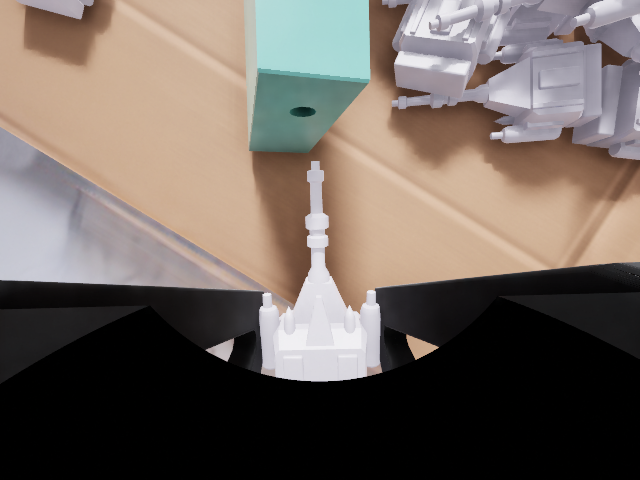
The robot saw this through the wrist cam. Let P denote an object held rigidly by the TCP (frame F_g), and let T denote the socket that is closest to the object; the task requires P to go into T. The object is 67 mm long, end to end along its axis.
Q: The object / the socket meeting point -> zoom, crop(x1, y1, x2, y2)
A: crop(250, 60, 460, 270)
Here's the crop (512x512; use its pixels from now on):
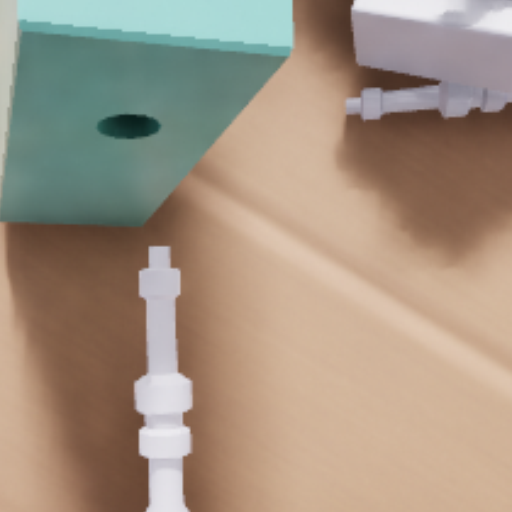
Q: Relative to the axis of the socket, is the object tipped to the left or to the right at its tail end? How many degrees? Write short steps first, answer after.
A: Leading end at [158, 246]
20 mm back along its center line: [164, 430]
If it were straight, that would be at [163, 434]
The difference has a component of 1.5 px to the right
At about 9.12 px/mm, that's 1.5 / 9.12 = 0.2 mm
Its tail end leans asin(0.2 / 20) = 1° that way, so its leading end points to the left
Answer: right, 1°
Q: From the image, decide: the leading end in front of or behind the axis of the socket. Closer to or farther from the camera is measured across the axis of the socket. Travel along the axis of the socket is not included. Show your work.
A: Leading end at [158, 246], socket at [128, 127]
Gap along the axis ≈ 11.8 mm
Pushed straight in, it lands at [155, 134]
Its miss has a component of 8.2 px away from the viewer
Scale that way ≈ 3.54 px/mm
Offset = 8.2 / 3.54 = 2.3 mm
Answer: behind
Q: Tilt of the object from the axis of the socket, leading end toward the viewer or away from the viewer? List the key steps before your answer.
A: If it were straight, the object would be seen about 78° from end-on
It's seen about 88° from end-on
Its tail end leans 88 - 78 = 10° away from the viewer, so its leading end points toward the viewer
Answer: toward
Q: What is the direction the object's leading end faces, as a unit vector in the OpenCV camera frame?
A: [-0.03, -0.98, -0.22]
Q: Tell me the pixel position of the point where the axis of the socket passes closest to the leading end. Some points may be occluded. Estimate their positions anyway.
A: [131, 242]
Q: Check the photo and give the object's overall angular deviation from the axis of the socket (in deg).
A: 11°
